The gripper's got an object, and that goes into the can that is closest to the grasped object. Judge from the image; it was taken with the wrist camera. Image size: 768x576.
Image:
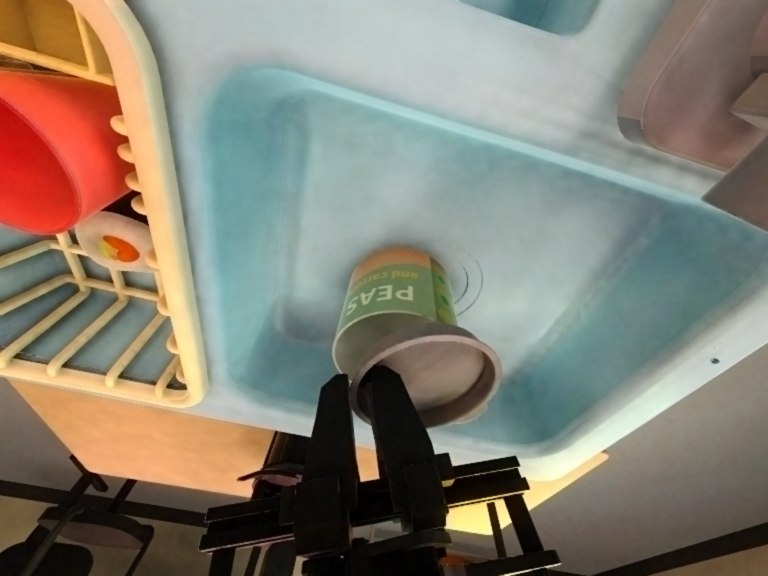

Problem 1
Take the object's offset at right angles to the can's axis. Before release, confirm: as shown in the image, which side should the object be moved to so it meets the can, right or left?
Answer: Left
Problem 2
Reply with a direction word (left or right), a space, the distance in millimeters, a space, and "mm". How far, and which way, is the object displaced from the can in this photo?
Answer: right 11 mm
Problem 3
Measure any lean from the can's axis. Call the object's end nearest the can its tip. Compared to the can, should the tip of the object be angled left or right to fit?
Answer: Right.
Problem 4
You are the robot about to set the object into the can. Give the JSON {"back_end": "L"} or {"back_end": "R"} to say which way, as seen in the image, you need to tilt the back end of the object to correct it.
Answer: {"back_end": "L"}
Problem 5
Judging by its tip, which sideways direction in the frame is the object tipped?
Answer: Left
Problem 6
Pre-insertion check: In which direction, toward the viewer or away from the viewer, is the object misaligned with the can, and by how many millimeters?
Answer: Toward the viewer, 1 mm
